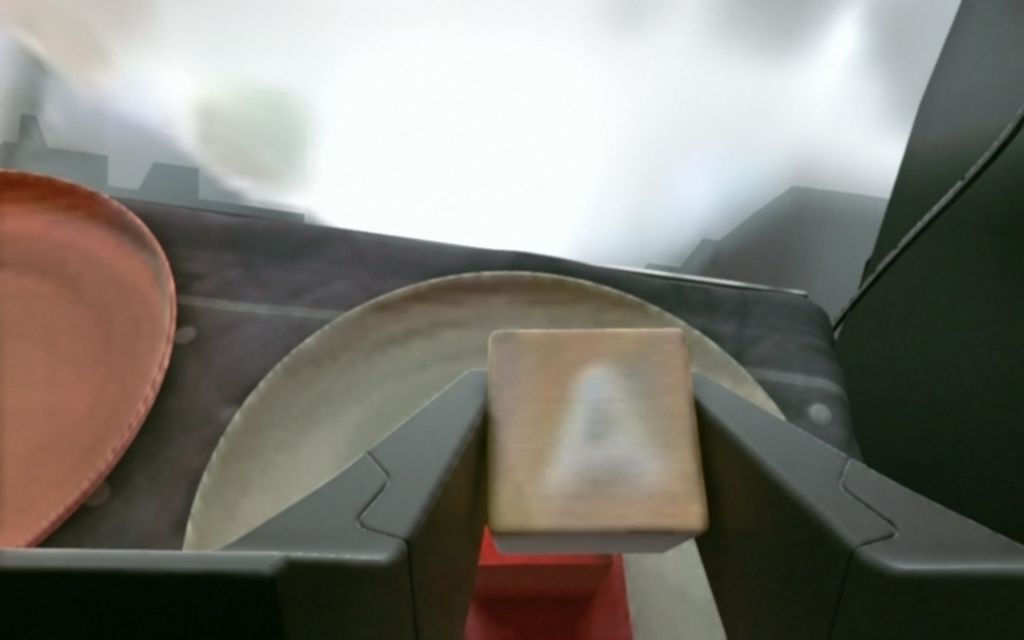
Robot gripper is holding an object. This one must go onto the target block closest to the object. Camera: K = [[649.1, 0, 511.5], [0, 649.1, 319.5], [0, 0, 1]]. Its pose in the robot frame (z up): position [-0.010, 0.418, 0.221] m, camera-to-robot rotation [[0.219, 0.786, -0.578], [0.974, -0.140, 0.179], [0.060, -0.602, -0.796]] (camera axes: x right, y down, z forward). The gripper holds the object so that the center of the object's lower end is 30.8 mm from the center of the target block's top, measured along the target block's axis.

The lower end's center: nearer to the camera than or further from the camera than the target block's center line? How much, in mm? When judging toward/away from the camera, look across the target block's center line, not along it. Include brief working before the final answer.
Lower end at (578, 468), target block at (539, 495)
Gap along the axis ≈ 30.8 mm
Pushed straight on, it lands at (558, 527)
Its miss has a component of 25.1 px nearer to the camera
Scale that way ≈ 4.38 px/mm
Offset = 25.1 / 4.38 = 5.7 mm
=> 5.7 mm nearer
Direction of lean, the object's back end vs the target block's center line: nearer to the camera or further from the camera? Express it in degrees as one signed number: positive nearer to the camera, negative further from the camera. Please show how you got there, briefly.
If it were straight, the object would be seen about 26° from end-on
It's seen about 13° from end-on
Its back end leans 26 - 13 = 13° nearer to the camera, so its lower end points further from the camera
=> 13
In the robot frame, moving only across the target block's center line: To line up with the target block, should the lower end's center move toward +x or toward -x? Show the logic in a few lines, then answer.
Move to the right ≈ -5.8 mm, along [0.50, 0.87, 0.00]
Move further from the camera ≈ 5.7 mm, along [-0.87, 0.50, 0.00]
x: -5.8 × 0.5 + 5.7 × -0.87 = -7.9 mm
=> -x
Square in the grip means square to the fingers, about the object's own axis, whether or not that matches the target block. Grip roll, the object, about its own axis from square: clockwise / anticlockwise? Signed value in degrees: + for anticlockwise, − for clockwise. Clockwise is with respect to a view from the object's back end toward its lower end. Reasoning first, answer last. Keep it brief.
Across its lower end, its midline runs from (496, 468) to (660, 467)
Square in the fingers, that would run from (496, 467) to (660, 469)
So it's rolled about 1° anticlockwise
=> 1
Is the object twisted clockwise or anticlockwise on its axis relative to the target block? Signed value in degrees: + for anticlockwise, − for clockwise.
-1
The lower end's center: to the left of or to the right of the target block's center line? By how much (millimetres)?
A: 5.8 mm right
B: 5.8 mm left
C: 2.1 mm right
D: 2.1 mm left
A
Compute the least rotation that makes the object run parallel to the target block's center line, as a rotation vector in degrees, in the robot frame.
[-7, -11, 0]
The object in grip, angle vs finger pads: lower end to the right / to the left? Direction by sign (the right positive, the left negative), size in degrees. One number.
0
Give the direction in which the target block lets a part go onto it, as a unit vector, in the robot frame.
[0.00, 0.00, -1.00]
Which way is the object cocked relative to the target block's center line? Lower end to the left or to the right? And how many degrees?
1° right
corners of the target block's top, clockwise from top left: (472, 434), (599, 434), (614, 563), (471, 565)
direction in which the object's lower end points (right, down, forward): [0.02, 0.42, 0.91]
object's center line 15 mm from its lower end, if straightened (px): (591, 428)
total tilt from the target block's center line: 13°
